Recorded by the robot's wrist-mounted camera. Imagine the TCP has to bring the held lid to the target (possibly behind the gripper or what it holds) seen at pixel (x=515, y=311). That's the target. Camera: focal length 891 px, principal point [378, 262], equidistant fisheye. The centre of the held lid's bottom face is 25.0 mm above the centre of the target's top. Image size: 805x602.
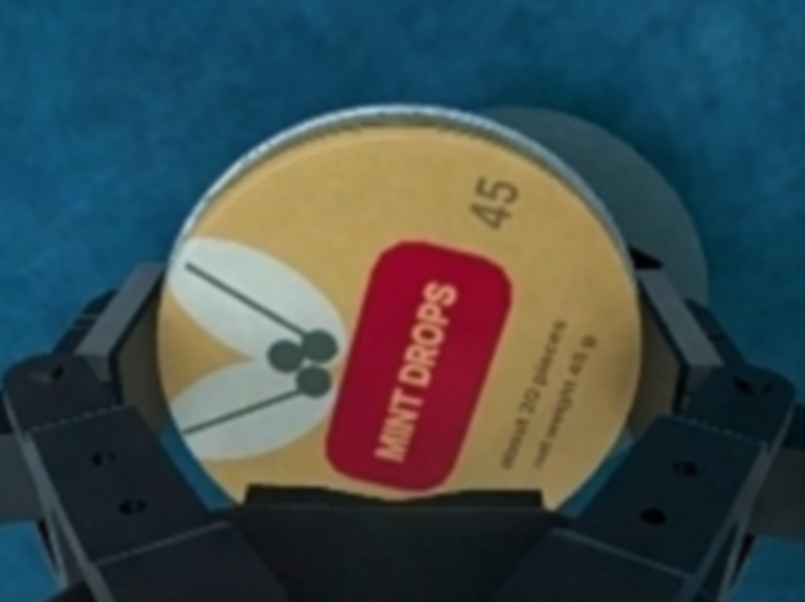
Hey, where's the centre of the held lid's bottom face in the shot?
[399, 344]
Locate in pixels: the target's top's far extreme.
[502, 485]
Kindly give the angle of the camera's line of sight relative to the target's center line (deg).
18.9
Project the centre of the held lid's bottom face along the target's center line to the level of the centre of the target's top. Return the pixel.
[410, 297]
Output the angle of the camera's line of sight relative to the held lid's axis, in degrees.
26.5
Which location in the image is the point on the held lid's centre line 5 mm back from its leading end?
[398, 359]
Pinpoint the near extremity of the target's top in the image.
[526, 111]
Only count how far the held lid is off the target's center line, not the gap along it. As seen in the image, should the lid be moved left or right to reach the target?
Right
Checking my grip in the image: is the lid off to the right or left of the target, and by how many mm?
Left, 20 mm
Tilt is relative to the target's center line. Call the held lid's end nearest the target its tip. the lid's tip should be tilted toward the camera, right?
no
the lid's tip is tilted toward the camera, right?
yes
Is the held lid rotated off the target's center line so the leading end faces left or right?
Left
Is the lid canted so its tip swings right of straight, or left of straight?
Left
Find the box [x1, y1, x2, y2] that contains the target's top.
[318, 112, 709, 484]
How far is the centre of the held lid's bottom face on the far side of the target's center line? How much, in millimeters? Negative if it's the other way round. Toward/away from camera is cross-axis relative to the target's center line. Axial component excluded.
-2
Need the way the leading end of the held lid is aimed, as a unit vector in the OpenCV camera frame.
[0.03, -0.36, 0.93]
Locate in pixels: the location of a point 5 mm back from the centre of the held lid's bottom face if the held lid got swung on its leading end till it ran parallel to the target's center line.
[396, 356]
